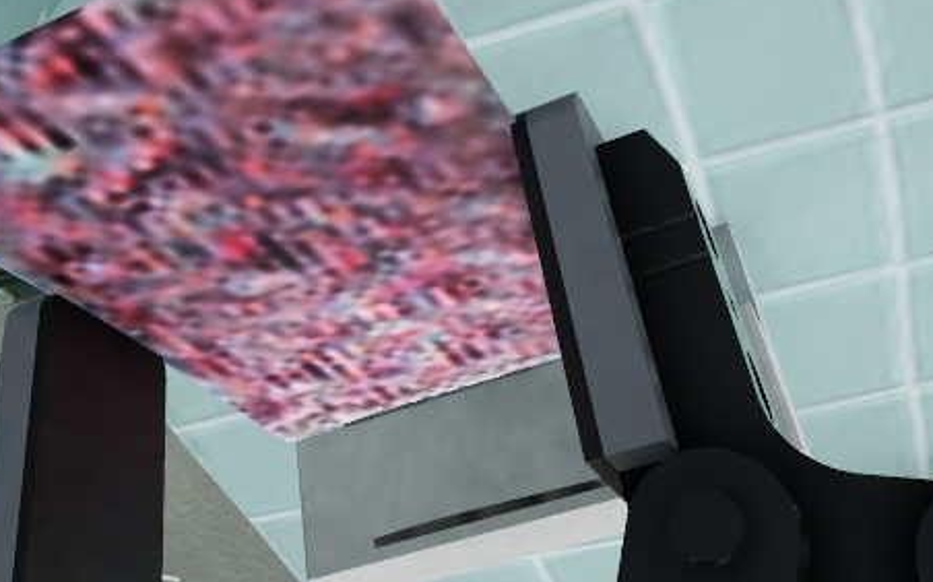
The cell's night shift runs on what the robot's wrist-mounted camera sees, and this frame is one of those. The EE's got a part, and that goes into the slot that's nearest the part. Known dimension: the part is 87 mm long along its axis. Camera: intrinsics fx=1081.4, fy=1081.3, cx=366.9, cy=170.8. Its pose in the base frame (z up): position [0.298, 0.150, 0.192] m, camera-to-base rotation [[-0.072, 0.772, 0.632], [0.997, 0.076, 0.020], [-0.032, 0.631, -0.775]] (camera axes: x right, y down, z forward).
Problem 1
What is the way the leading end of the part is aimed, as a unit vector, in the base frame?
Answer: [0.82, 0.50, -0.28]
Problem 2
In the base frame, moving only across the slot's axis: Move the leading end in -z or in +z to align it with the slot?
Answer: -z
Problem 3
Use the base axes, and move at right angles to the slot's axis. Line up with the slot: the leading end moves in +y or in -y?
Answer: -y
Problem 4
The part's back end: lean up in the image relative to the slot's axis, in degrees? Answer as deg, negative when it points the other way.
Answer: 1
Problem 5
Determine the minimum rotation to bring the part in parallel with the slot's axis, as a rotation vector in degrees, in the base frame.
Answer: [-1, 1, 0]
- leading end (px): (461, 386)
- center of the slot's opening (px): (506, 506)
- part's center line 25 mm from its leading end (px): (384, 317)
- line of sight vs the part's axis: 31 degrees
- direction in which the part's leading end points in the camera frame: [0.45, 0.49, 0.74]
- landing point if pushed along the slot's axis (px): (591, 499)
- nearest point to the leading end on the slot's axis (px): (355, 399)
